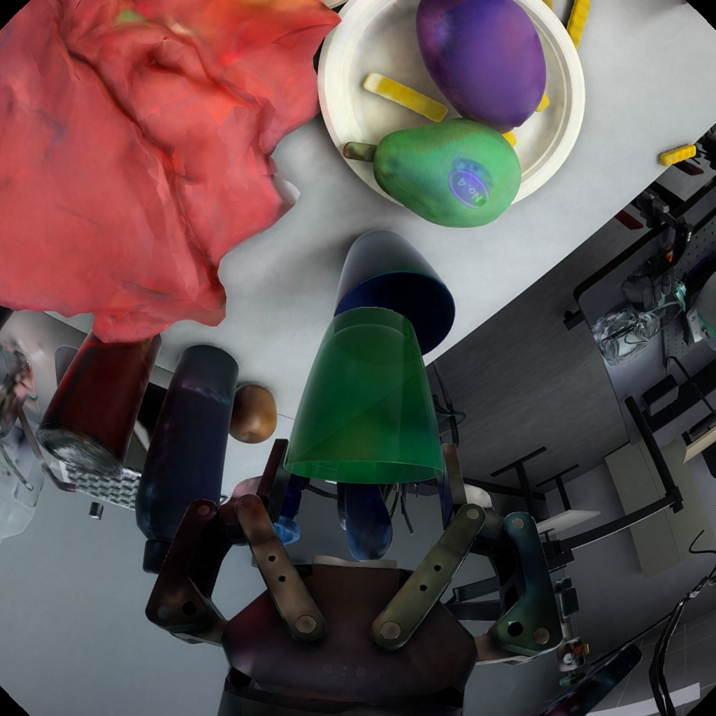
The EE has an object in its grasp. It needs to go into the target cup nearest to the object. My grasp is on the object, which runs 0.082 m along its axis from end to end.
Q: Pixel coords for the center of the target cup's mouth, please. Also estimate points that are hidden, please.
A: (395, 322)
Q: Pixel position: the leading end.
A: (370, 331)
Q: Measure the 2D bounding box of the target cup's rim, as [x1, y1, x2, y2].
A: [336, 272, 453, 362]
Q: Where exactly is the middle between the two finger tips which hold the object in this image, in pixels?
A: (365, 443)
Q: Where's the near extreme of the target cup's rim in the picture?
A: (387, 273)
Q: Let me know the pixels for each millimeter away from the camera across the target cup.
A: 1.2
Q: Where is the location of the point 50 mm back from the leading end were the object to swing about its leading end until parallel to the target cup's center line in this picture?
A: (380, 402)
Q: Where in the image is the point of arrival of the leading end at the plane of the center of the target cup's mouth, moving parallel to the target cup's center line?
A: (368, 318)
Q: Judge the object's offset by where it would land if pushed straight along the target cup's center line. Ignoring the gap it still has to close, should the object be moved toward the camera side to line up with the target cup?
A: No
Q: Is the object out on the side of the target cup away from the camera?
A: No
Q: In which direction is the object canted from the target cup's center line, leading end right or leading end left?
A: Right
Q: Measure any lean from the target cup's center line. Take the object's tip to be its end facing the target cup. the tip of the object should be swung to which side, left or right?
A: left
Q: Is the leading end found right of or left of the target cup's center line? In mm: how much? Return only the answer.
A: Left, 15.9 mm
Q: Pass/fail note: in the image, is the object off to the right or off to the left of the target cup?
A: Off to the left
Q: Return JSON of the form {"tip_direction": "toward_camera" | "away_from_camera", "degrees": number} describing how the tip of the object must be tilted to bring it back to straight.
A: {"tip_direction": "away_from_camera", "degrees": 13}
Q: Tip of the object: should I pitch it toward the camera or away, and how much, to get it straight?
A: Away, 13°
